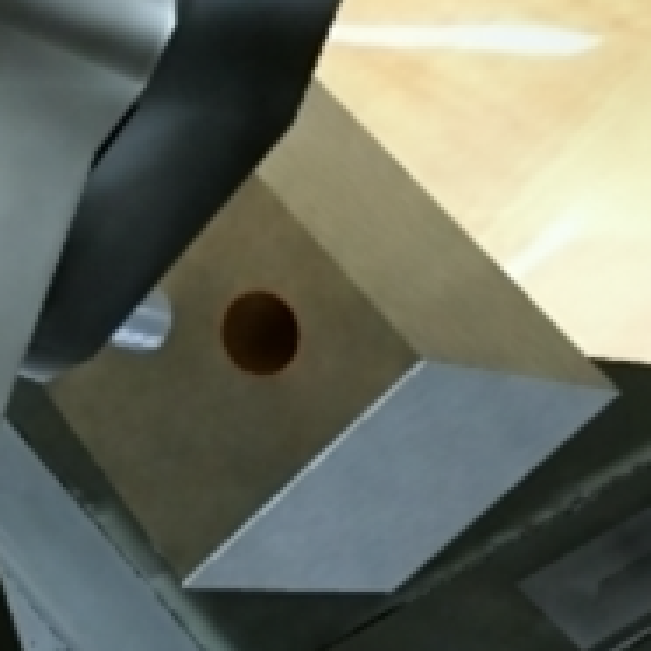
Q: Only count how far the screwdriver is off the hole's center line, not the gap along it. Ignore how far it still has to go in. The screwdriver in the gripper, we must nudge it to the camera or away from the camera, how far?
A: To the camera, 2.1 mm.
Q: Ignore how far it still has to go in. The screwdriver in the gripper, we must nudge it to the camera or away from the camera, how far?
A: To the camera, 2.1 mm.
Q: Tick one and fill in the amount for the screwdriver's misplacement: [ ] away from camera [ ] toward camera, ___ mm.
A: Away from camera, 2.1 mm
